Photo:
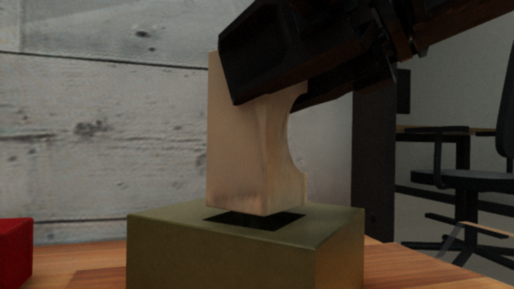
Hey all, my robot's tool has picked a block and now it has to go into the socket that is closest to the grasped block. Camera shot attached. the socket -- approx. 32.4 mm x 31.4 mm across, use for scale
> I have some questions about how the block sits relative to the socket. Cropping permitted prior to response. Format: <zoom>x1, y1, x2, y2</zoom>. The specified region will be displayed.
<zoom>160, 10, 390, 240</zoom>
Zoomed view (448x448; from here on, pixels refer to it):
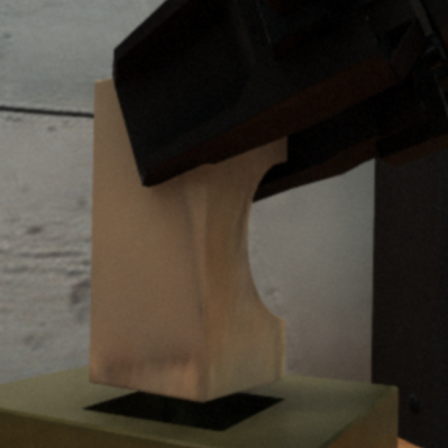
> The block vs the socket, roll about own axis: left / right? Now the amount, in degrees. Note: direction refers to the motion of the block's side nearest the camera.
Left, 9°
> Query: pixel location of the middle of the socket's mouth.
(187, 403)
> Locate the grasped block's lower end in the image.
(188, 381)
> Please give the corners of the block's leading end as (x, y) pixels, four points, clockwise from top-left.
(88, 383), (180, 364), (285, 380), (200, 404)
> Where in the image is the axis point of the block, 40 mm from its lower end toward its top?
(190, 191)
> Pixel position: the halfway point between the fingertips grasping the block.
(174, 145)
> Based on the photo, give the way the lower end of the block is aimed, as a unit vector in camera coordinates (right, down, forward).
[-0.01, 1.00, 0.00]
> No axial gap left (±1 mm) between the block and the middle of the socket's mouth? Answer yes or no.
No
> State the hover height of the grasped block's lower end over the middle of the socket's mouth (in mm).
4.6 mm
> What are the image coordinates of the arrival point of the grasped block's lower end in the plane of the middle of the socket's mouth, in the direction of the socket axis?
(188, 403)
